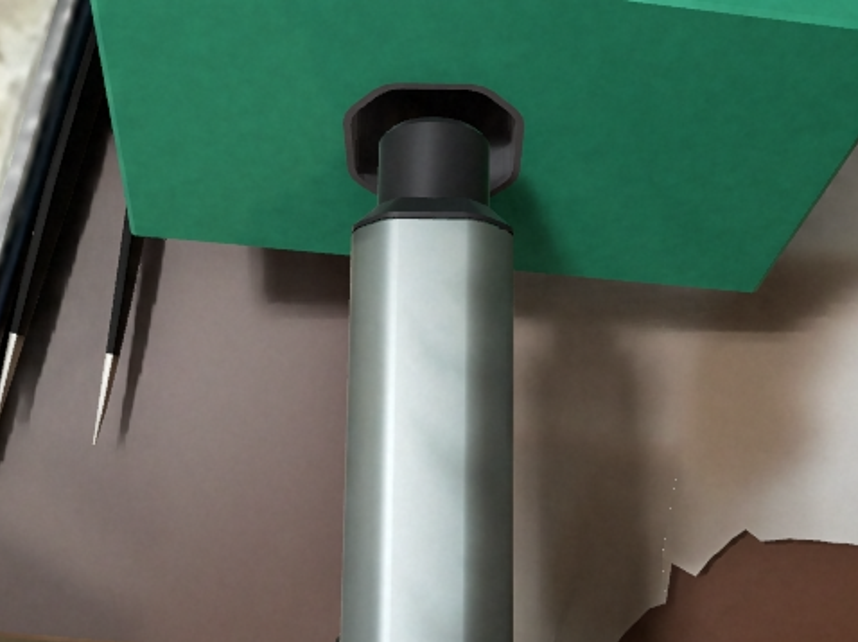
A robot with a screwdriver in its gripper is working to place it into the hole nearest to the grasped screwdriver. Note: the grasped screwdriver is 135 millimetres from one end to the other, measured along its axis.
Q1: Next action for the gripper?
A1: Tilt the screwdriver's rear end 17° toward the camera, pivoting on its leading end. Move the screwdriver 5.4 mm away from the camera. Then guide it straight in.
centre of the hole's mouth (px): [433, 148]
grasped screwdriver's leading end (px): [434, 137]
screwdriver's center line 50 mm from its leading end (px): [427, 613]
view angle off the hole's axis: 49°
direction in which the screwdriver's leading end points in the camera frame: [0.01, -0.98, 0.18]
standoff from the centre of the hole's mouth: 3.3 mm
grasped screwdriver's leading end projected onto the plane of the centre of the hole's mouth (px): [435, 113]
